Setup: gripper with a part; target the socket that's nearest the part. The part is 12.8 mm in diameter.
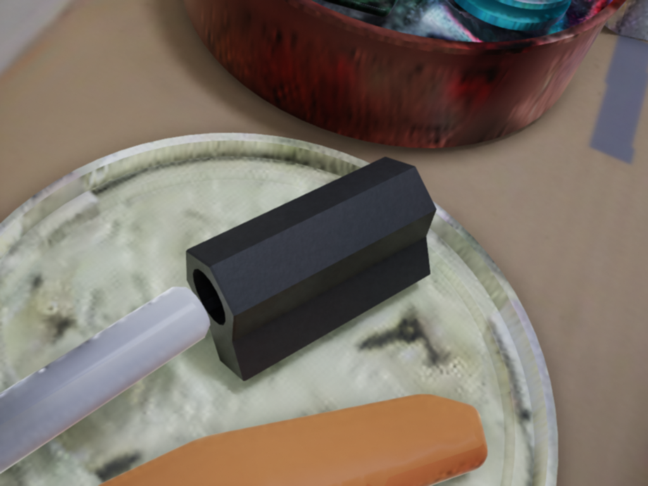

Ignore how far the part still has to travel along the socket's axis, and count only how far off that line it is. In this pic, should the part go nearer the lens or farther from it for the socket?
Farther
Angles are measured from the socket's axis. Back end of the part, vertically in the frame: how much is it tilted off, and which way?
6°, down
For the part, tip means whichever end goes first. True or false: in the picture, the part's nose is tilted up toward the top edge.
True
